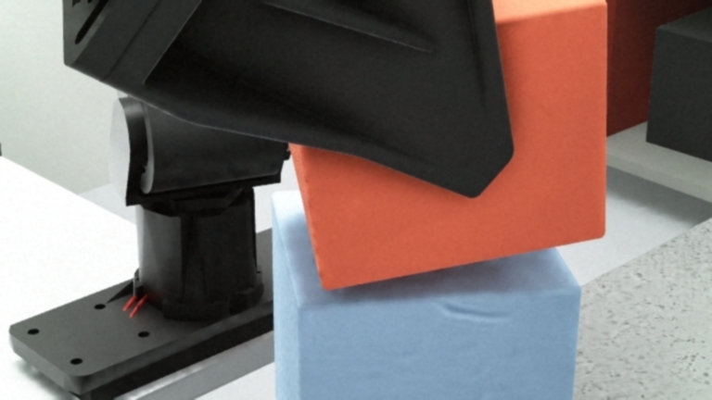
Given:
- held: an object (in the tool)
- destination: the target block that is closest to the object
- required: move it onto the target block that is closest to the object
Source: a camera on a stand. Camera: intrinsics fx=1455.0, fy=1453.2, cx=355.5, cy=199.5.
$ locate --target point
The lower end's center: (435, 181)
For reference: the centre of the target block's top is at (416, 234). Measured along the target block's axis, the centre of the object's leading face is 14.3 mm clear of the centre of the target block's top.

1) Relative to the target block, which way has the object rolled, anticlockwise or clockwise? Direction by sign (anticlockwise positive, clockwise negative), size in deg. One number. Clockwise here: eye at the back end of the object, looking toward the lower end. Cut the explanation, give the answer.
0
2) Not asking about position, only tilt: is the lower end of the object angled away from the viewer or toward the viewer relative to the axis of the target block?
away
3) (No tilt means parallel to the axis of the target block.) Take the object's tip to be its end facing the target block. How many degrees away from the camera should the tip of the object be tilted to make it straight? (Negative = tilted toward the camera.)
-15°
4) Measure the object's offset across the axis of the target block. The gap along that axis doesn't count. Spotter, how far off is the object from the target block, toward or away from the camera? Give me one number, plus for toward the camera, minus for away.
+4.3 mm
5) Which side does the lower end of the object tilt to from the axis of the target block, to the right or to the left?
right
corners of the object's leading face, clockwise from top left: (285, 130), (532, 85), (607, 240), (323, 294)
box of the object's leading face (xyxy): [285, 85, 607, 294]
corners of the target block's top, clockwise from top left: (270, 189), (514, 175), (584, 286), (297, 305)
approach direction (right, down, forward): [-0.01, 0.91, 0.41]
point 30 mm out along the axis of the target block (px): (419, 102)
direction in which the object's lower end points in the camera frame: [0.10, 0.78, 0.62]
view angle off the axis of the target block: 64°
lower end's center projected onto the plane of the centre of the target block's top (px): (434, 244)
